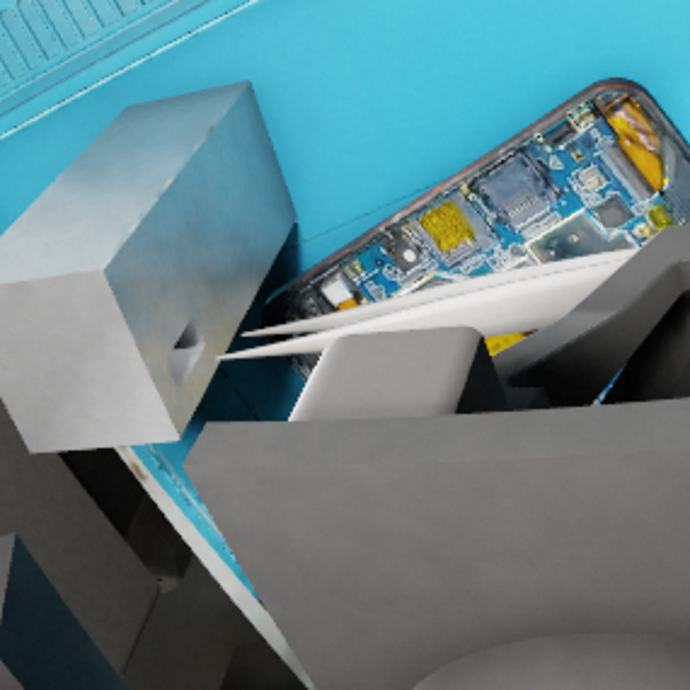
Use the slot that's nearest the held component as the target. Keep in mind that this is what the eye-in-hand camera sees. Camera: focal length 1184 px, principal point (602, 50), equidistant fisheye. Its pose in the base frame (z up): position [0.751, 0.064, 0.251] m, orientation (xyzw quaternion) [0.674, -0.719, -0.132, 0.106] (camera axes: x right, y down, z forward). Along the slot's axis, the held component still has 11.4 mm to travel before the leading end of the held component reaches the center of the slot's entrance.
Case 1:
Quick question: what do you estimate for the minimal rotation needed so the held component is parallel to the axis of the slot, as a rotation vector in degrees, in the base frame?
[-1, 0, 0]
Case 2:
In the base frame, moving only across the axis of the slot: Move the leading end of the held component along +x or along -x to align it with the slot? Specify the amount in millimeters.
-x, 2.2 mm
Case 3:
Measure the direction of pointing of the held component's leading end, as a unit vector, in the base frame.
[-0.15, 0.99, 0.02]
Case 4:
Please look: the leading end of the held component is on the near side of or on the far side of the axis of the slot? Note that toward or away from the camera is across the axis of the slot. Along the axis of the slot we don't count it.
Near side
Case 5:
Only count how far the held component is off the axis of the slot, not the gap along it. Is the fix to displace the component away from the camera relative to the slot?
Yes
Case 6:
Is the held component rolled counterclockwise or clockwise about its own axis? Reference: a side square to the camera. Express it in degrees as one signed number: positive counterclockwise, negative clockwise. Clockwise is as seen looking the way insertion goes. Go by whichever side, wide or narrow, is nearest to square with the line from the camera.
15
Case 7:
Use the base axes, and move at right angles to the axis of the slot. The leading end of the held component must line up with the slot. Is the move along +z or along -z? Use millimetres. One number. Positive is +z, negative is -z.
-3.9
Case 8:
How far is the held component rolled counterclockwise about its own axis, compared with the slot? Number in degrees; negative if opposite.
-15
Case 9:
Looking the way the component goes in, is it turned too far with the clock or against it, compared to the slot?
With it
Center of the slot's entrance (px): (186, 352)
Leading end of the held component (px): (229, 346)
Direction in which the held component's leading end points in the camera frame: [-0.98, 0.21, 0.07]
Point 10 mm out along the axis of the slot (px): (232, 345)
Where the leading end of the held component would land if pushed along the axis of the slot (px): (175, 353)
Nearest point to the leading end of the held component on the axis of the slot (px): (239, 345)
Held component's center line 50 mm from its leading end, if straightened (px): (492, 306)
